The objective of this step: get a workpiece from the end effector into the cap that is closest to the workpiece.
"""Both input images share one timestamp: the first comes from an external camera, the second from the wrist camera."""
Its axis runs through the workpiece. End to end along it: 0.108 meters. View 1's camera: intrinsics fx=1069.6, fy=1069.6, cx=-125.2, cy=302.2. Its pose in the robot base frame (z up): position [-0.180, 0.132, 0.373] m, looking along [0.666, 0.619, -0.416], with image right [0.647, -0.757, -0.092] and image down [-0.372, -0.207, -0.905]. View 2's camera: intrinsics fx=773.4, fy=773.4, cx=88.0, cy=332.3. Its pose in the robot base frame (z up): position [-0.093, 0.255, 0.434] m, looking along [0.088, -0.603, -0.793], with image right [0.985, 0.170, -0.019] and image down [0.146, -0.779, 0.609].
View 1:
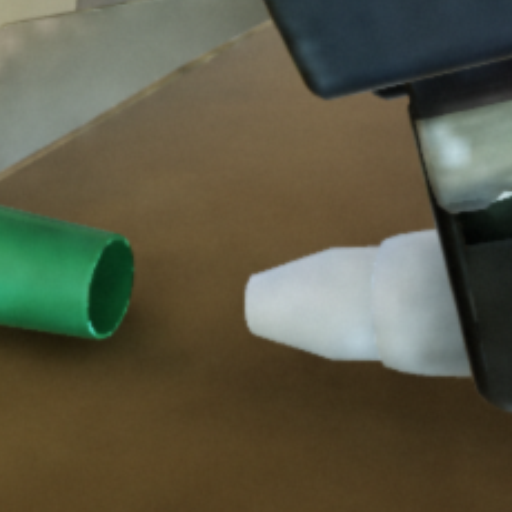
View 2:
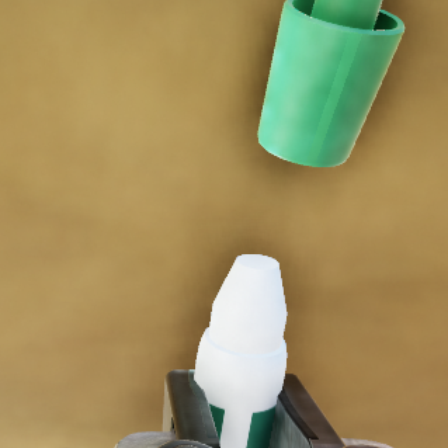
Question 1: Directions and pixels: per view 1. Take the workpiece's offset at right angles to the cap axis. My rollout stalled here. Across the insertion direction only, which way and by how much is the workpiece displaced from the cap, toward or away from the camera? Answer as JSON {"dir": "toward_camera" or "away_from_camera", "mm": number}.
{"dir": "toward_camera", "mm": 4}
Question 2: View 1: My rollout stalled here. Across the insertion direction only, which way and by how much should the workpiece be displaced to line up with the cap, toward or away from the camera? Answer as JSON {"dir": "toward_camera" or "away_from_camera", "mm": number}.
{"dir": "away_from_camera", "mm": 4}
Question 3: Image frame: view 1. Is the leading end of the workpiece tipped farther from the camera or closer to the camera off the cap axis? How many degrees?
1° farther
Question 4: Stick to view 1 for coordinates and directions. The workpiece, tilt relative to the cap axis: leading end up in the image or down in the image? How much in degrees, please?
12° down
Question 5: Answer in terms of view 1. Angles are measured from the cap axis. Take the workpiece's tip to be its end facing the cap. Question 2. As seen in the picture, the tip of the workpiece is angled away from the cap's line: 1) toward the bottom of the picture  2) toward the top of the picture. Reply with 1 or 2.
1
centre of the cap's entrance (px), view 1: (110, 287)
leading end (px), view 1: (254, 304)
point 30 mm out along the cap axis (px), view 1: (315, 327)
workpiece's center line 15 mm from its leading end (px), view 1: (374, 303)
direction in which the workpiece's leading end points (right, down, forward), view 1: [-0.79, 0.01, 0.61]
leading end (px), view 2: (257, 261)
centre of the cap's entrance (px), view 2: (302, 146)
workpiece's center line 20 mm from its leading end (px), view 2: (242, 353)
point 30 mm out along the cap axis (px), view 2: (258, 286)
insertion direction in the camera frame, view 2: [0.13, -0.79, -0.60]
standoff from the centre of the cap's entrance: 23 mm
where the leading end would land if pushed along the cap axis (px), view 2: (291, 152)
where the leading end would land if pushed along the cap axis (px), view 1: (102, 275)
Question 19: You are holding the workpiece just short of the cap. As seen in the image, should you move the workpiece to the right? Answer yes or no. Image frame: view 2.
Yes
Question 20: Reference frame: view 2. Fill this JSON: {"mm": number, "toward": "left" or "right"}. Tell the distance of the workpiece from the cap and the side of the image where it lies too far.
{"mm": 2, "toward": "left"}
